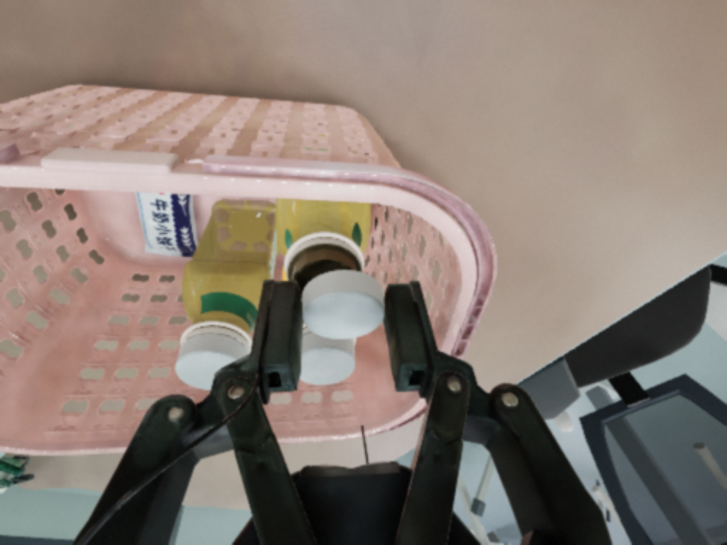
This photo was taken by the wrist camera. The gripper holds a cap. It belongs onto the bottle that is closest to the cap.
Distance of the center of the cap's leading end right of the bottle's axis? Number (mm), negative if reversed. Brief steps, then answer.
Leading end at [343, 296], bottle at [325, 285]
Gap along the axis ≈ 8.5 mm
Pushed straight on, it lands at [341, 284]
Its miss has a component of 16.4 px right
Scale that way ≈ 2.02 px/mm
Offset = 16.4 / 2.02 = 8.1 mm
So: 8.1
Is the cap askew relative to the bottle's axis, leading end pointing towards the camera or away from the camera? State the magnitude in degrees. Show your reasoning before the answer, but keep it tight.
Leading end at [343, 296]
10 mm back along its center line: [343, 313]
If it were straight, that would be at [344, 311]
The difference has a component of 2.3 px away from the camera
At about 1.51 px/mm, that's 2.3 / 1.51 = 1.5 mm
Its tail end leans asin(1.5 / 10) = 9° that way, so its leading end points towards the camera
So: Towards, 9°
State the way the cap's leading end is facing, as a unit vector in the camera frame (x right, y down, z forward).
[-0.08, -0.75, 0.66]
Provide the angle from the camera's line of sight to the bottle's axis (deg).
42°
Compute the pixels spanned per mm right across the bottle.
2.0
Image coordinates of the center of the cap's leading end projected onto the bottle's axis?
[326, 297]
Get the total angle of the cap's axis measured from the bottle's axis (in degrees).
9°
